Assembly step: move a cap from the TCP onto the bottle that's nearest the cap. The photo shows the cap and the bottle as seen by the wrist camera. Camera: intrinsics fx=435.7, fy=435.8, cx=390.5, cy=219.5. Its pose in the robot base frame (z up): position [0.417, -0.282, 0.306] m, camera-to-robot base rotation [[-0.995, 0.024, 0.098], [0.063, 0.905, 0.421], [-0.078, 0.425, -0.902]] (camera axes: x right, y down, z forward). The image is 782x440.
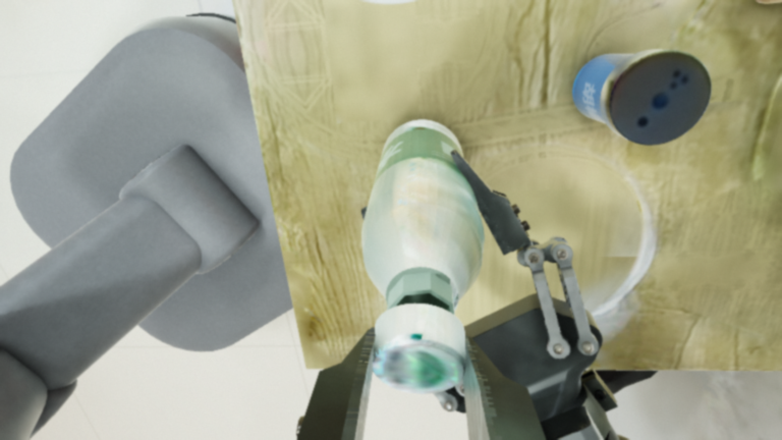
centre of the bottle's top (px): (421,318)
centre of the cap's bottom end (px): (419,331)
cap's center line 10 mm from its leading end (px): (418,357)
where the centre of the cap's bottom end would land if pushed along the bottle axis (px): (419,314)

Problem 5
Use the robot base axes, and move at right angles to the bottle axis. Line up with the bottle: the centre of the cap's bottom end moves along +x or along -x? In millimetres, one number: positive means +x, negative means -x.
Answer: -0.5

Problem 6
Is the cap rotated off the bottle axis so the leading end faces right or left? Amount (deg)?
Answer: 0°

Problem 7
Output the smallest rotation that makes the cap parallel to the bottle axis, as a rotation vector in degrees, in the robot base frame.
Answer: [15, -1, 0]

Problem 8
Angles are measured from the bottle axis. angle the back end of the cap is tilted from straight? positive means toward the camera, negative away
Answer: -15°

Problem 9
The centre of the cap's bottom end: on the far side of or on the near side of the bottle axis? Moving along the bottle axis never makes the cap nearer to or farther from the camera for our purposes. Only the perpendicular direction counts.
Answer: near side

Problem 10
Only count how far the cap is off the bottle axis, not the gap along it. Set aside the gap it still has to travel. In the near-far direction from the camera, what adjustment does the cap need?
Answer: Move it farther from the camera.

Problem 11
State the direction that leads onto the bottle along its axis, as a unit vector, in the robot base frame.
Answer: [0.00, 0.00, -1.00]
